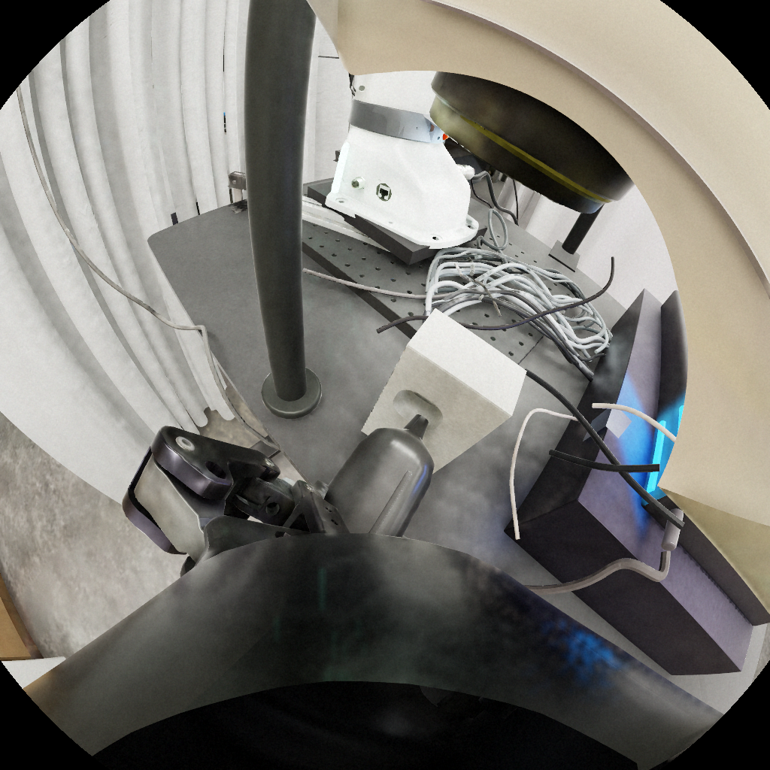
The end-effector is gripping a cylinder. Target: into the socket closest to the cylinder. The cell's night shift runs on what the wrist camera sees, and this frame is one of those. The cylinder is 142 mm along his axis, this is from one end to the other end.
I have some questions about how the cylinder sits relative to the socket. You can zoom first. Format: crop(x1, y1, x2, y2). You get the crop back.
crop(270, 340, 520, 590)
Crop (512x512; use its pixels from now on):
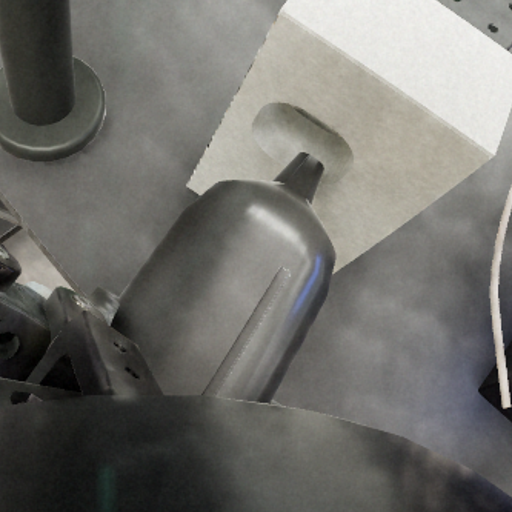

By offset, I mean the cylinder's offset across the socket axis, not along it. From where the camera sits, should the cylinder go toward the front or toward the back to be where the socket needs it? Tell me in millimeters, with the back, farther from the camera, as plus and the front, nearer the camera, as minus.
-2.2 mm

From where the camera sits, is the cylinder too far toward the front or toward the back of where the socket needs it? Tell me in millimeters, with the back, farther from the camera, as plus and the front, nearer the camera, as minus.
+2.2 mm

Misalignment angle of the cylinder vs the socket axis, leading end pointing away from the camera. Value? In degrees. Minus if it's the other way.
-1
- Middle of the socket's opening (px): [301, 144]
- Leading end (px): [309, 163]
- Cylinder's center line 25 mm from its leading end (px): [270, 228]
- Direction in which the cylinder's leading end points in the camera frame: [0.50, -0.67, 0.55]
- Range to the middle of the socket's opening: 20.1 cm
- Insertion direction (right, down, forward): [0.49, -0.66, 0.57]
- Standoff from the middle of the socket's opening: 2.8 mm
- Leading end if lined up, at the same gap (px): [297, 151]
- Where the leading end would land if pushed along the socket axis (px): [313, 157]
